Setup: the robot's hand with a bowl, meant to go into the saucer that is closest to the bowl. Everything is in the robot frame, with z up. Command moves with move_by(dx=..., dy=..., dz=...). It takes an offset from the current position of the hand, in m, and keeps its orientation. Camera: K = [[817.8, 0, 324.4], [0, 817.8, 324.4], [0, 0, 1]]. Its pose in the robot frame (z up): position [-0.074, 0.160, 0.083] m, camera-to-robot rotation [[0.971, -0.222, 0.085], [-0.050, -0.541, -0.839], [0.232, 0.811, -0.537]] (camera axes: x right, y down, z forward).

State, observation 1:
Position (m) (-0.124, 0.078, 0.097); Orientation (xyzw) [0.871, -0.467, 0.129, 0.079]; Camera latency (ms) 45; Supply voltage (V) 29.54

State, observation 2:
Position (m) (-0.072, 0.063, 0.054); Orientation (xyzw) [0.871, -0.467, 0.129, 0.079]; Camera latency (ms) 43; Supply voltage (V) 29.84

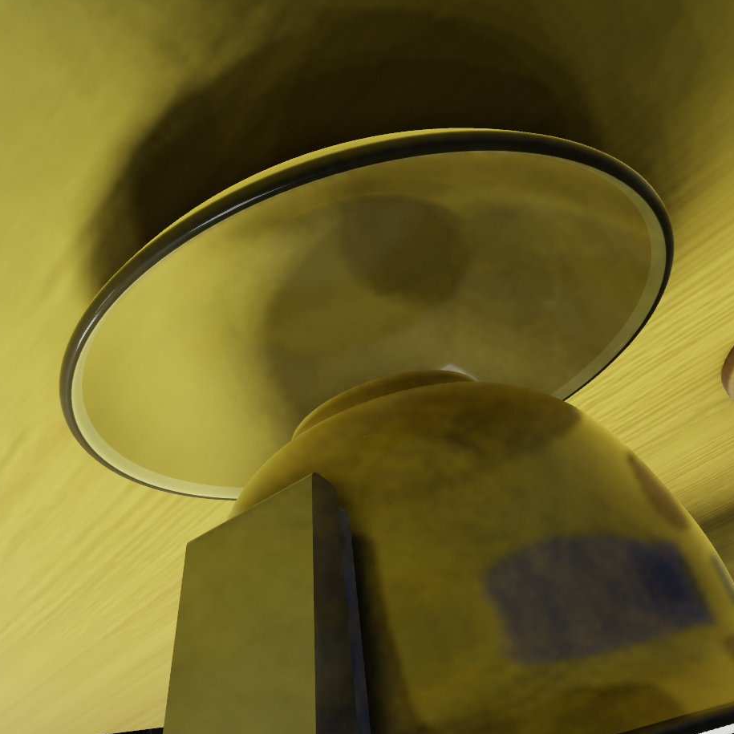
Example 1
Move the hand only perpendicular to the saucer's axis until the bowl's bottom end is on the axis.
move_by(dx=-0.001, dy=0.012, dz=0.000)
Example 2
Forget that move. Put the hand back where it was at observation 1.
move_by(dx=-0.052, dy=0.015, dz=0.043)
